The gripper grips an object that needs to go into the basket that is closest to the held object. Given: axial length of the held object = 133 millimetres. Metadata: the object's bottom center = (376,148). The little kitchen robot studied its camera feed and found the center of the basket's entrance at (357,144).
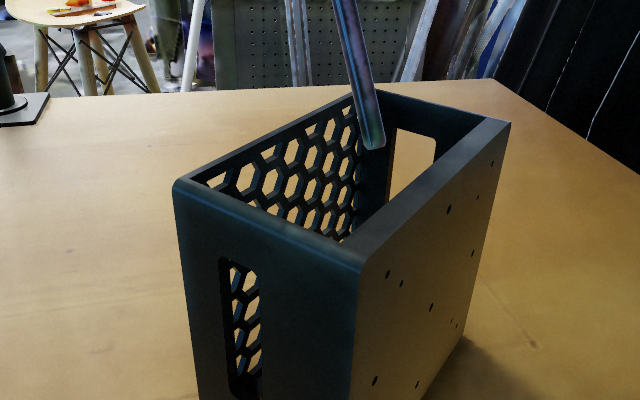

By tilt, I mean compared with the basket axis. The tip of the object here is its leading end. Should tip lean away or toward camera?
away
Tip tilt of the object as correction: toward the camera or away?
As correction, the tip should be tilted 21° away from the camera.
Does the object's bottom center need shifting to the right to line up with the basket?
no
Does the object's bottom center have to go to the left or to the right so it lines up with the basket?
left
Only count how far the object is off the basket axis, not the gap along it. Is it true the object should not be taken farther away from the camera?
No
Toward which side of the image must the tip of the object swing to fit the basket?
Left
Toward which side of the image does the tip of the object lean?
Right
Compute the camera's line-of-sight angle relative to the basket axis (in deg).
65
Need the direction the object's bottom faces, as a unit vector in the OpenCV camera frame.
[0.23, 0.96, 0.14]
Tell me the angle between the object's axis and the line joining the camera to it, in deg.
86
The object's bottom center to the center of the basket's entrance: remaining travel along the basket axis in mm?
2.1 mm
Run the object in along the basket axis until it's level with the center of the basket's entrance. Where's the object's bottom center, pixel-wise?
(375,153)
